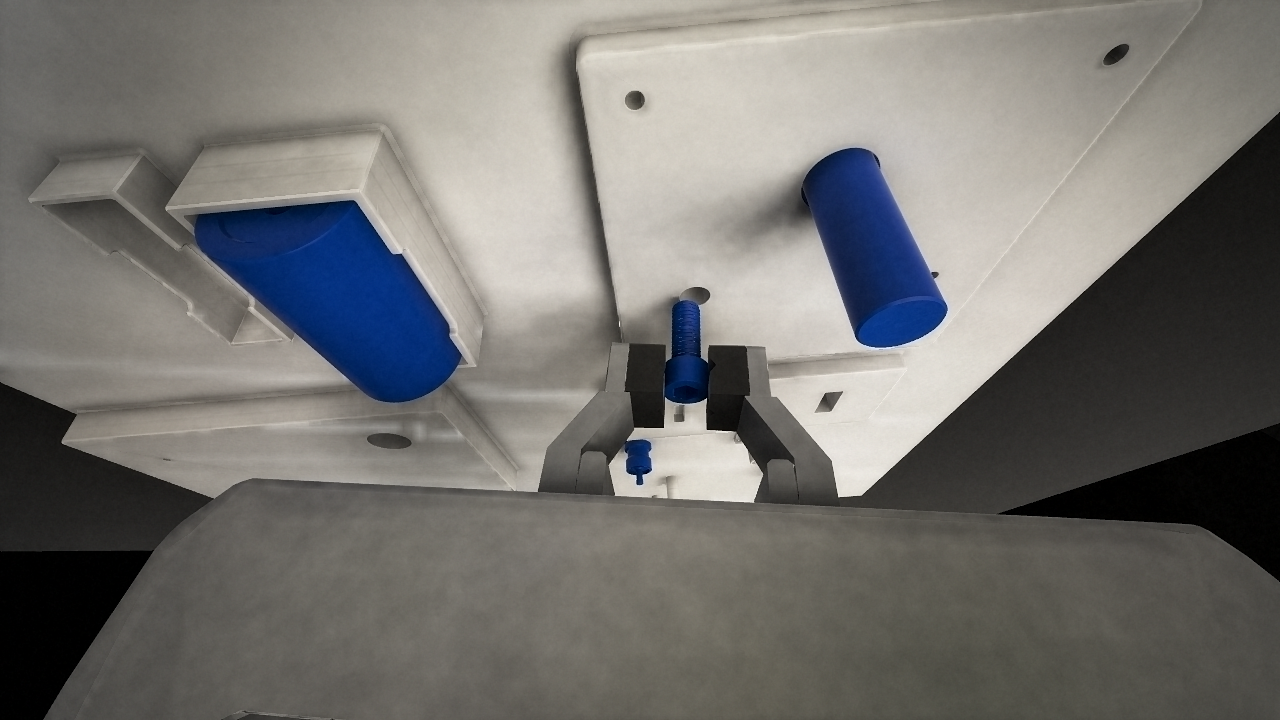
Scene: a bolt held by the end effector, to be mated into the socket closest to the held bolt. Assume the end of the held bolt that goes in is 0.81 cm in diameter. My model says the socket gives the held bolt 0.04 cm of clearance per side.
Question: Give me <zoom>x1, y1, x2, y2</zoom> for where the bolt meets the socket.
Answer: <zoom>620, 260, 760, 400</zoom>
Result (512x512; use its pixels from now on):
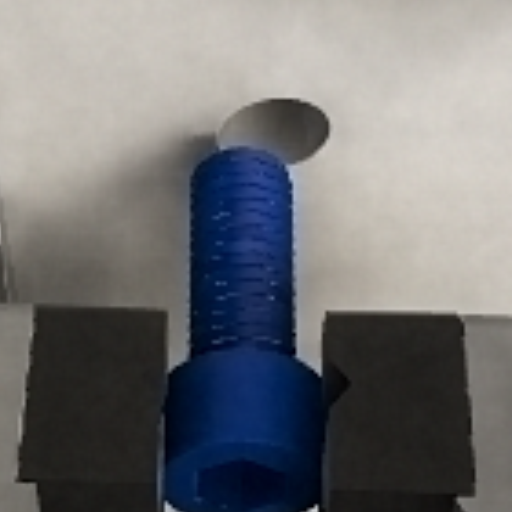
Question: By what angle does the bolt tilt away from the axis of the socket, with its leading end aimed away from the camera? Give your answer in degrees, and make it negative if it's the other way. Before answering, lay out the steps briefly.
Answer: If it were straight, the bolt would be seen about 53° from end-on
It's seen about 51° from end-on
Its back end leans 53 - 51 = 2° nearer to the camera, so its leading end points further from the camera
Answer: 2
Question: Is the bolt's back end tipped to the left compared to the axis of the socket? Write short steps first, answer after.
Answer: Leading end at (241, 180)
20 mm back along its center line: (242, 390)
If it were straight, that would be at (270, 392)
The difference has a component of 27.4 px to the left
At about 13.5 px/mm, that's 27.4 / 13.5 = 2.0 mm
Its back end leans asin(2.0 / 20) = 6° that way, so its leading end points to the right
Answer: yes
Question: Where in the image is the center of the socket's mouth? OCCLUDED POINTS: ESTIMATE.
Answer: (273, 136)
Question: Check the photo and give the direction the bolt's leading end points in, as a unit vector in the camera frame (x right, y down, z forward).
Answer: [0.05, -0.84, 0.54]
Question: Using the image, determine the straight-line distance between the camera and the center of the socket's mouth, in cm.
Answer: 14.8 cm
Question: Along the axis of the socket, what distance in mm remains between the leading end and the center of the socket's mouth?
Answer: 3.6 mm
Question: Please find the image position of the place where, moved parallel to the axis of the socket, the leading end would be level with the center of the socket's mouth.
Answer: (236, 144)
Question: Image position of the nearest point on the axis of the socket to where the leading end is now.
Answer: (278, 171)
